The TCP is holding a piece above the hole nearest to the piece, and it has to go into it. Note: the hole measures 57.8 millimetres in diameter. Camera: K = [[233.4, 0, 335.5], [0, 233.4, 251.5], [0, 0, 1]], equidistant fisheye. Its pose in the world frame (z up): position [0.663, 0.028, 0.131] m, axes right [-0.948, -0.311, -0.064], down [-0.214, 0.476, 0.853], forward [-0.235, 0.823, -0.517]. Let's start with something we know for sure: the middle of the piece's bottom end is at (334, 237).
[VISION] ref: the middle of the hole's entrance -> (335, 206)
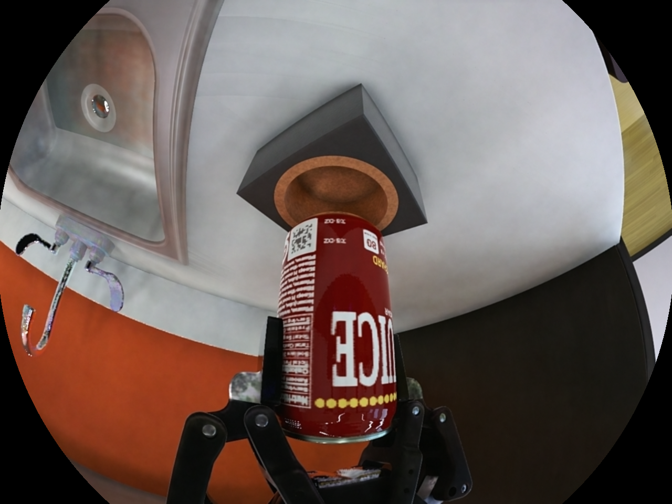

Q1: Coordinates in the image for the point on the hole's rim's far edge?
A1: (333, 236)

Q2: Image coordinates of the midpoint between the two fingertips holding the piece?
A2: (331, 327)

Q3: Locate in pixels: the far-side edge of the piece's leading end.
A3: (332, 257)

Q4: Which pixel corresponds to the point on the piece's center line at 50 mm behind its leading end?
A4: (334, 320)

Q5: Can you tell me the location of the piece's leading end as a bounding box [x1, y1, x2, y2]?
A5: [293, 210, 376, 257]

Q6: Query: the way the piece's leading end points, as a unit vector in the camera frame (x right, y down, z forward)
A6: [0.00, -0.86, 0.50]

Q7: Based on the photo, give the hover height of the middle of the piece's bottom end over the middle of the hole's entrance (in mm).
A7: 8 mm

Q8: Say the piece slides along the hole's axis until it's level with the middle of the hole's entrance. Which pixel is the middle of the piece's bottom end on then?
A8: (335, 225)

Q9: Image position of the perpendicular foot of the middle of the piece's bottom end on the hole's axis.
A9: (334, 218)

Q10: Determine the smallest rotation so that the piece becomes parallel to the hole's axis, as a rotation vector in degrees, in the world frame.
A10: [0, 4, 0]

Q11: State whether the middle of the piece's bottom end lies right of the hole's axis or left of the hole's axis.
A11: right

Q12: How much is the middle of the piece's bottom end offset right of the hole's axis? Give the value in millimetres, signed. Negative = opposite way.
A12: 1

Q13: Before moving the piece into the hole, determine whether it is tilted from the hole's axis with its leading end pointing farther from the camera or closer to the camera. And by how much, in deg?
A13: closer, 0.7°

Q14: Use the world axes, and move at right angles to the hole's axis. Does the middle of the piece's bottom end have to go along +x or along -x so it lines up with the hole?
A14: +x

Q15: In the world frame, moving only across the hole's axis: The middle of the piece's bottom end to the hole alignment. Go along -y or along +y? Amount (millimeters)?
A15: -y, 16 mm

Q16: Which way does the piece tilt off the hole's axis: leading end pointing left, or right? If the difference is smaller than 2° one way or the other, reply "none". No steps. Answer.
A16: left

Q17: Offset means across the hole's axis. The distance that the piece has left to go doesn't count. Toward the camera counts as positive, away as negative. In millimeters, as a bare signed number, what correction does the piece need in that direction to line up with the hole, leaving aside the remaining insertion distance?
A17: 17

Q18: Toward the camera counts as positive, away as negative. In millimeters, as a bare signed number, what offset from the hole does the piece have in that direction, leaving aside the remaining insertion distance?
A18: -17

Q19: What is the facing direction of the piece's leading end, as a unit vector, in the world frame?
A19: [0.07, 0.01, -1.00]

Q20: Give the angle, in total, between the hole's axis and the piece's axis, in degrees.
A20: 3.8°
